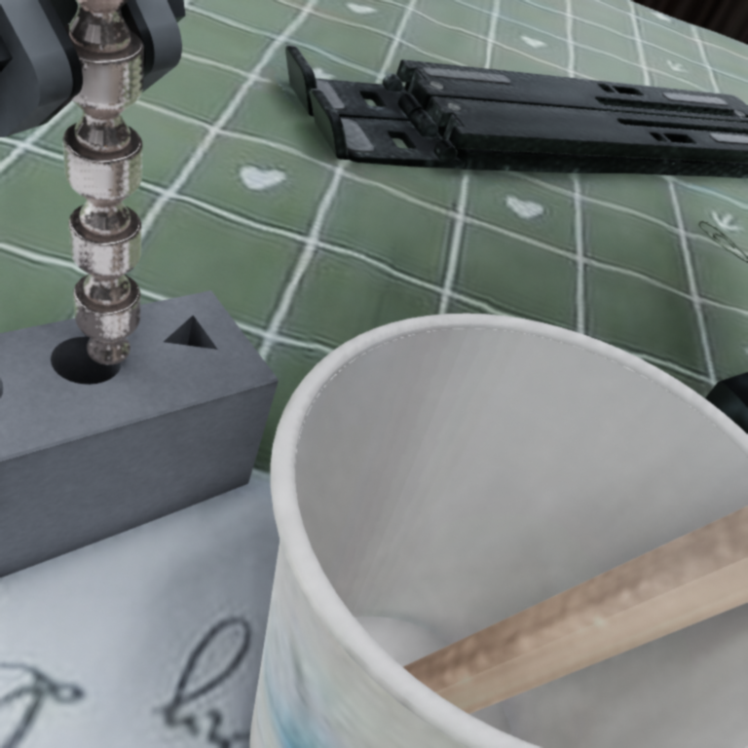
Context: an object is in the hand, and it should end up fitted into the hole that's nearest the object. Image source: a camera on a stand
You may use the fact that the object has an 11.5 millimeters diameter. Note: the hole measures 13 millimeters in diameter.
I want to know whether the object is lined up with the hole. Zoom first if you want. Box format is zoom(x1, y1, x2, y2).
zoom(0, 160, 300, 460)
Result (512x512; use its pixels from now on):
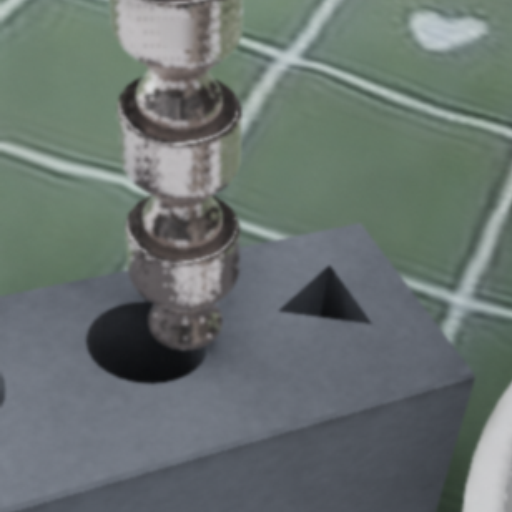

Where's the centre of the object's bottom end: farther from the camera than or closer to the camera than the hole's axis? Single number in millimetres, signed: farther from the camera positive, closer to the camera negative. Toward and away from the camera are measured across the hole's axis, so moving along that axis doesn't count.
0

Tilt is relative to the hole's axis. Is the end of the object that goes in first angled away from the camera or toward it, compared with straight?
away
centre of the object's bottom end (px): x=185, y=326
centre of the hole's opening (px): x=148, y=341
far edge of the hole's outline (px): x=151, y=302
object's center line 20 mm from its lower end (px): x=182, y=194
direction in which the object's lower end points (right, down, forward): [-0.21, 0.66, 0.72]
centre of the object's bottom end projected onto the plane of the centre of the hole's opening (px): x=184, y=341
